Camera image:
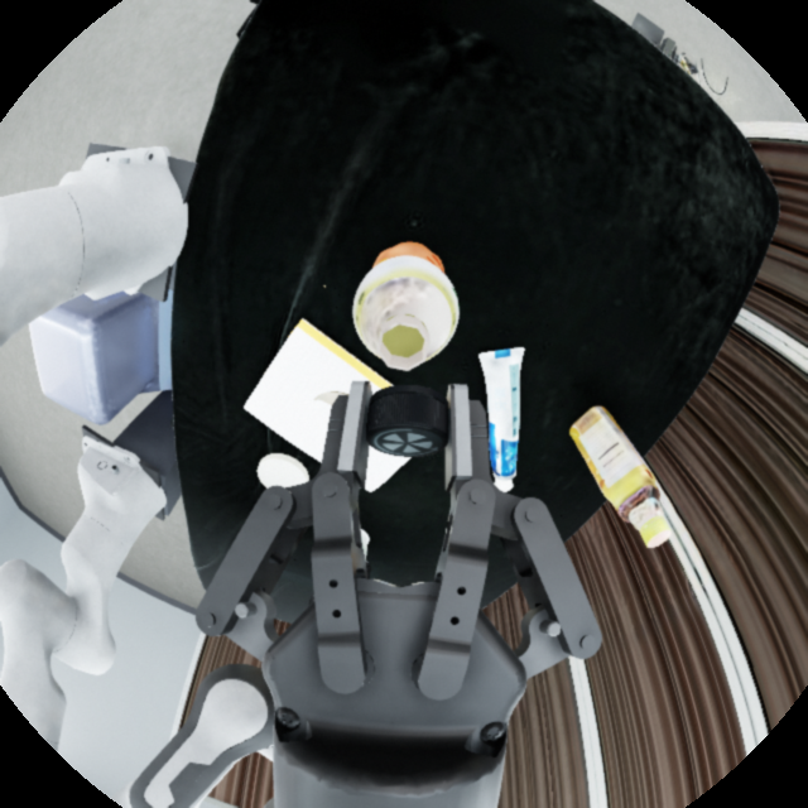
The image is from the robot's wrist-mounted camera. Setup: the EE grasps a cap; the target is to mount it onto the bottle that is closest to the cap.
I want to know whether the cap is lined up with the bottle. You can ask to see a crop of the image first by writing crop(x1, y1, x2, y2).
crop(270, 310, 480, 520)
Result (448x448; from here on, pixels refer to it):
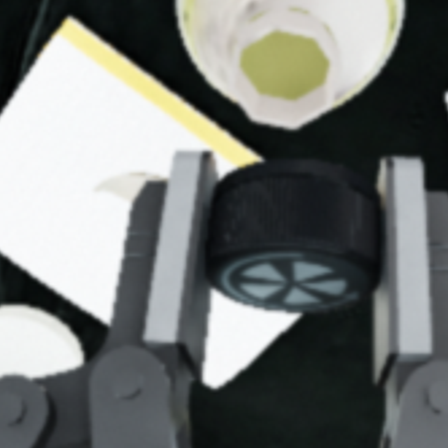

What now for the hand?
Tilt the cap's tail end 28° to the near side, pivoting on its leading end. Move the cap 3.6 mm left and 9.6 mm to the near side. Then guide it straight on.

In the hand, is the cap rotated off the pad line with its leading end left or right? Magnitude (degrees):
0°

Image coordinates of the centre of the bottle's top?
(284, 78)

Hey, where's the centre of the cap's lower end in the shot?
(296, 203)

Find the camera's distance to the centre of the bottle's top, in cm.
16.2 cm

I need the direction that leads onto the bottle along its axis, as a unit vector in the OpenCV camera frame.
[0.03, -0.54, 0.84]

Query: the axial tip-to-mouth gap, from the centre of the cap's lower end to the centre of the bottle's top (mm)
36.4

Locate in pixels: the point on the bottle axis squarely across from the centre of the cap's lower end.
(278, 157)

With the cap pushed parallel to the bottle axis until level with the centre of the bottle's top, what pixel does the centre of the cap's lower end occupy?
(298, 117)

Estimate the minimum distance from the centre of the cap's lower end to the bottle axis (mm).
10.3
